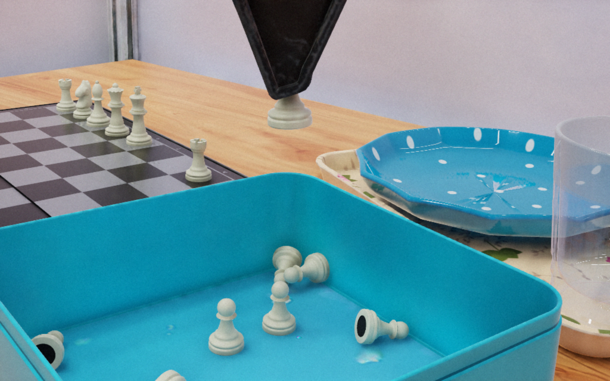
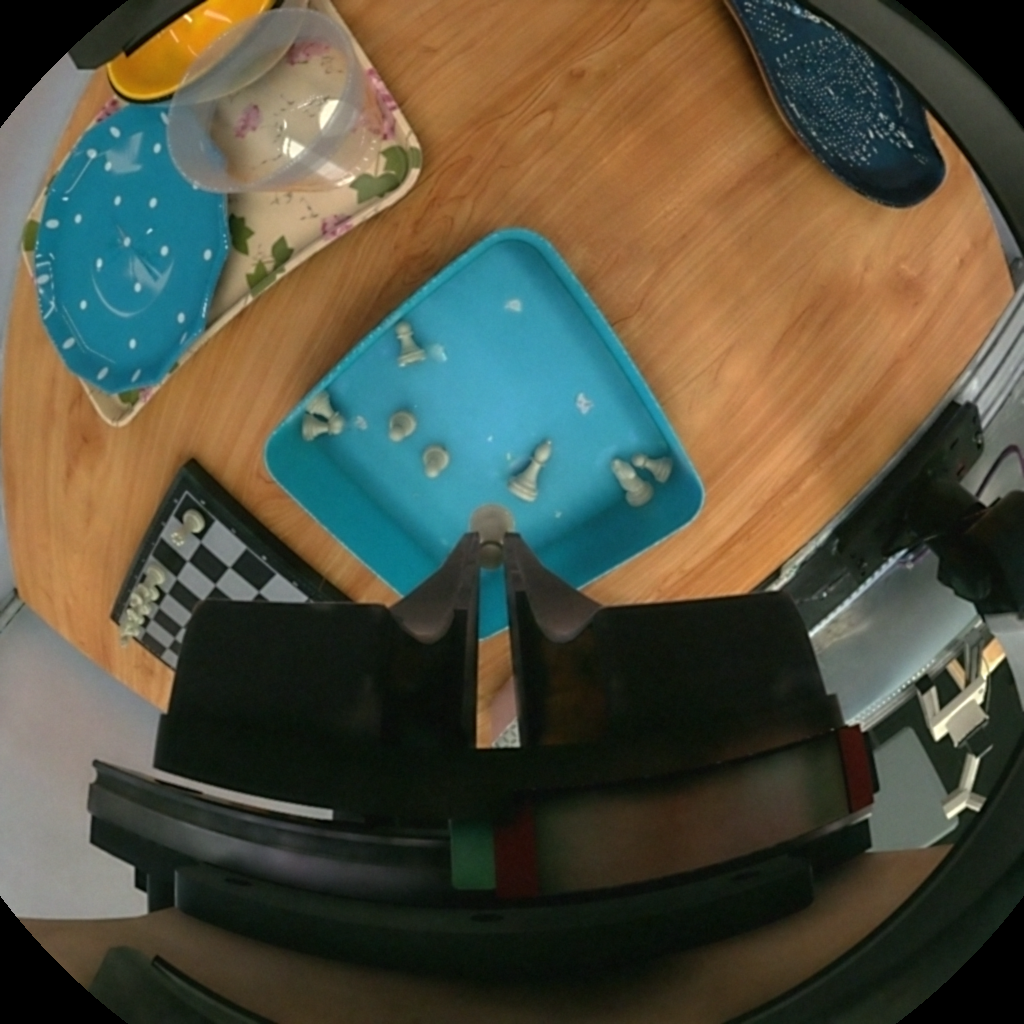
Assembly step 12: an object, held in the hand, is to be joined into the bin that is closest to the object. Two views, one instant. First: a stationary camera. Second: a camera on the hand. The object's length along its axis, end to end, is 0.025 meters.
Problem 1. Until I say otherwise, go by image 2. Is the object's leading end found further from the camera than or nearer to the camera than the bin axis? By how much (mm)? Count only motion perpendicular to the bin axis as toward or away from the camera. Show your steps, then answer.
Image 2: leading end at [492, 521], bin at [486, 480]
Image 1: leading end at [290, 124], bin at [249, 266]
Let g be the gap along the axis, d the offset away from image 2's camera, and s the offset to the right in image 2
s ≈ 3.3 mm
In image 2 it looks 14.9 mm out along the axis: 0.46 g + 0.89 d - 0.01 s = 14.9
In image 1 it looks 51.8 mm out along the axis: 0.9 g + 0.05 d - 0.43 s = 51.8
Solving: g = 59.9 mm, d = -14.2 mm
So: Nearer, 14.2 mm
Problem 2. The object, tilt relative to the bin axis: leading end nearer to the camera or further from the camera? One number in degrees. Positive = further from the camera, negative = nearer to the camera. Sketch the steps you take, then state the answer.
Leading end at [492, 521]
20 mm back along its center line: [490, 557]
If it were straight, that would be at [491, 554]
The difference has a component of 2.9 px further from the camera
At about 2.43 px/mm, that's 2.9 / 2.43 = 1.2 mm
Its tail end leans asin(1.2 / 20) = 3° that way, so its leading end points nearer to the camera
So: -3
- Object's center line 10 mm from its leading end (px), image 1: [289, 97]
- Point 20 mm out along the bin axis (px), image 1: [250, 219]
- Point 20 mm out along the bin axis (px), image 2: [485, 500]
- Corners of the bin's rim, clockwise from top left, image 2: [254, 457], [523, 215], [712, 507], [466, 648]
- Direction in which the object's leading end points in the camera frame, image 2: [-0.01, -0.57, 0.82]
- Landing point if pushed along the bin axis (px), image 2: [494, 454]
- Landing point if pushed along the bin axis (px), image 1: [284, 272]
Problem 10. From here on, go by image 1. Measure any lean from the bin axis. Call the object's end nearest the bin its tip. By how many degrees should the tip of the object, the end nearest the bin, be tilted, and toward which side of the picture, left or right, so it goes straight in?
3° to the left
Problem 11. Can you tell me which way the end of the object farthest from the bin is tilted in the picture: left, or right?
Left
